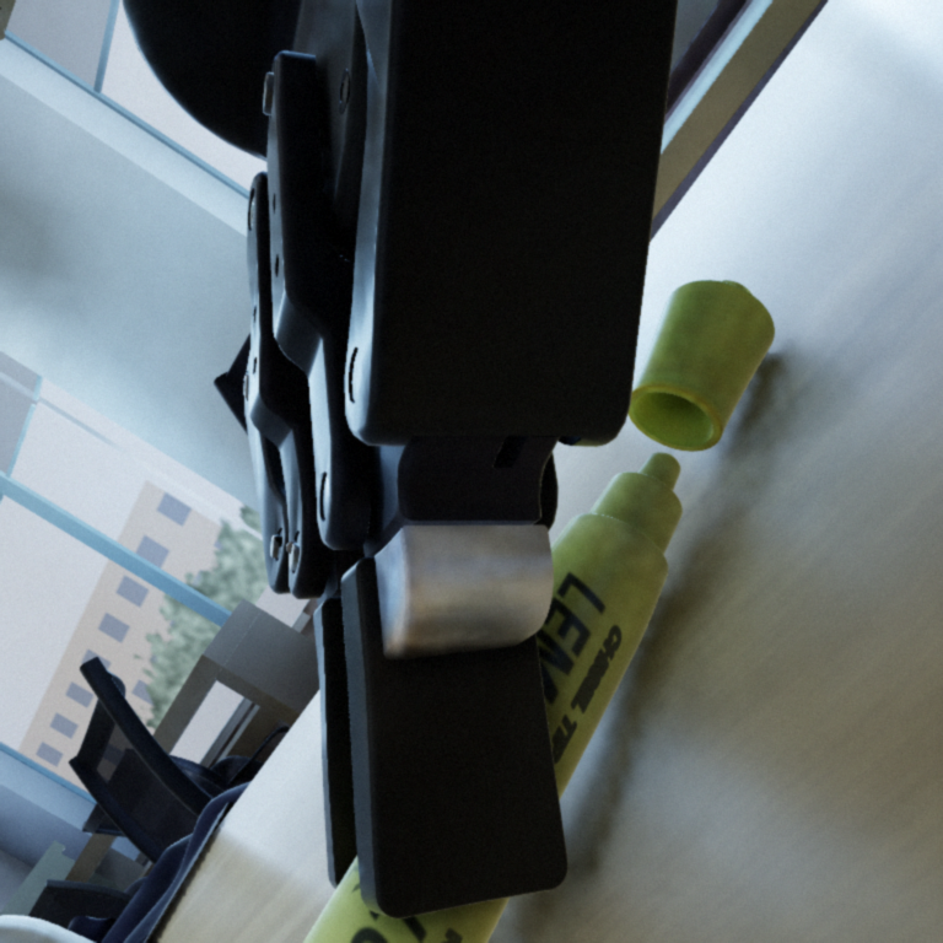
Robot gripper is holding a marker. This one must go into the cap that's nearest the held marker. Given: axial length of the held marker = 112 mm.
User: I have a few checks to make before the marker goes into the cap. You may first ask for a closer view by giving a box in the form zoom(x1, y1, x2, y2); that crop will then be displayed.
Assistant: zoom(490, 290, 820, 620)
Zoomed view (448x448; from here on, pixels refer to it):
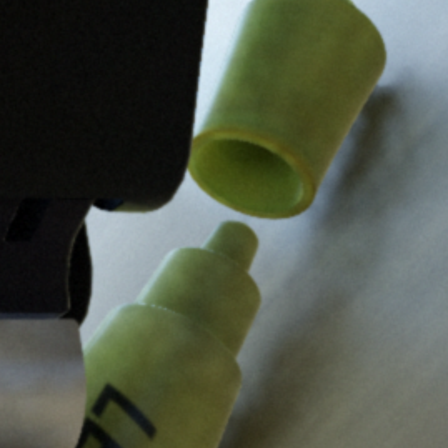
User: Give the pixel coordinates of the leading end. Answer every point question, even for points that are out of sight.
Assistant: [245, 223]
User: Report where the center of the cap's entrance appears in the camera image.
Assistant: [247, 176]
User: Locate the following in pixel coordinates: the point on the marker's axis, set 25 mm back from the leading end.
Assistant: [148, 394]
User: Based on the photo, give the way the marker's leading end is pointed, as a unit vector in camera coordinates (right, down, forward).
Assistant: [0.51, -0.73, 0.46]
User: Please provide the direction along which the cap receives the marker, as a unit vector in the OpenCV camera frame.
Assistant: [0.45, -0.78, 0.44]
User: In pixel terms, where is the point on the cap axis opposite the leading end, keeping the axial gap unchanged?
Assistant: [231, 212]
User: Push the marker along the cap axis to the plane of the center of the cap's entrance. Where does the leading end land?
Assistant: [261, 187]
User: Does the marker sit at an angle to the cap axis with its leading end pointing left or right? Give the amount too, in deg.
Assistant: Right, 4°
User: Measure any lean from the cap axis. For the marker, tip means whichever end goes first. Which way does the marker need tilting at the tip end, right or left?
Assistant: Left
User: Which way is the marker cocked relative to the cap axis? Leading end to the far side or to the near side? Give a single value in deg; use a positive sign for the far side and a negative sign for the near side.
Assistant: 3
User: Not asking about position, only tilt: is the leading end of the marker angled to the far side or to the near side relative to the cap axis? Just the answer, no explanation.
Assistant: Far side
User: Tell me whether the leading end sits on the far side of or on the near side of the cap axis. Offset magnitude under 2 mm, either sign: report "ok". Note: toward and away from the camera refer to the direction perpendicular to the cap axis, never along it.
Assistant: ok
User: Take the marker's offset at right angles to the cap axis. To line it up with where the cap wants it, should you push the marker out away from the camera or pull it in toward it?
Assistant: Pull in
